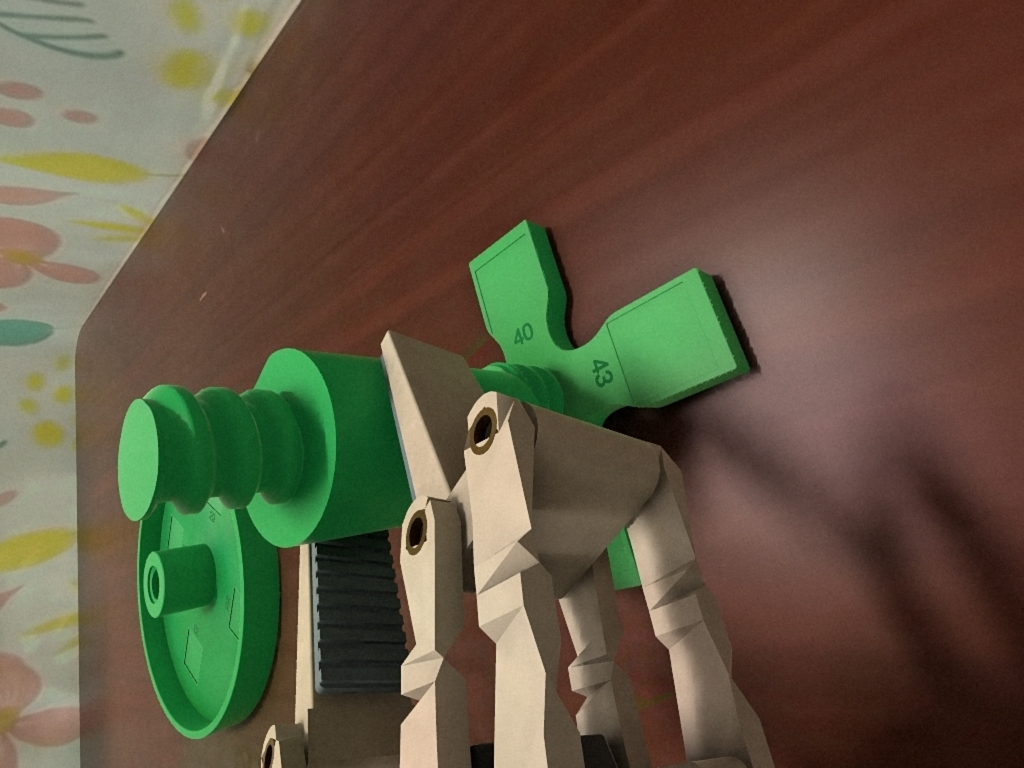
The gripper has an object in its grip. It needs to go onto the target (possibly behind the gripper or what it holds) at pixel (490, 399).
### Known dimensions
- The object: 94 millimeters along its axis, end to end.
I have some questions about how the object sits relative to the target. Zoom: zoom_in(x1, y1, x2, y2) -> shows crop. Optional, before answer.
zoom_in(220, 290, 560, 630)
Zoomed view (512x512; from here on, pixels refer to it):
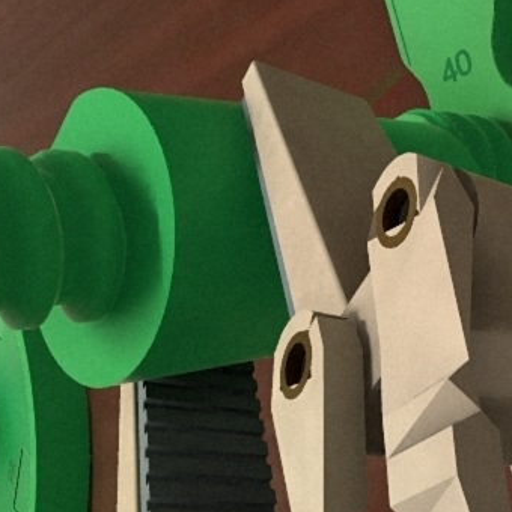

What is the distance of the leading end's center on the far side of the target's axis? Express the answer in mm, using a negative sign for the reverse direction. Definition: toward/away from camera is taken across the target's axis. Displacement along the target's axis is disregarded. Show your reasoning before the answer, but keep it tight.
Leading end at [409, 224], target at [406, 164]
Gap along the axis ≈ 3.0 mm
Pushed straight on, it lands at [419, 224]
Its miss has a component of 13.0 px toward the camera
Scale that way ≈ 3.51 px/mm
Offset = 13.0 / 3.51 = 3.7 mm
=> -3.7

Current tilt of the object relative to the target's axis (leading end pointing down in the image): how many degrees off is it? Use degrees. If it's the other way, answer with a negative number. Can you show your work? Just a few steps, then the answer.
Leading end at [409, 224]
50 mm back along its center line: [196, 231]
If it were straight, that would be at [193, 234]
The difference has a component of 2.4 px up in the image
At about 6.37 px/mm, that's 2.4 / 6.37 = 0.4 mm
Its back end leans asin(0.4 / 50) = 0° that way
=> 0

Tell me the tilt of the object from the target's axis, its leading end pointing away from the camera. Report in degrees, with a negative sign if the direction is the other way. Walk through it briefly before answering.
If it were straight, the object would be seen about 43° from end-on
It's seen about 42° from end-on
Its back end leans 43 - 42 = 1° toward the camera, so its leading end points away from the camera
=> +1
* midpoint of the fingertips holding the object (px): [241, 211]
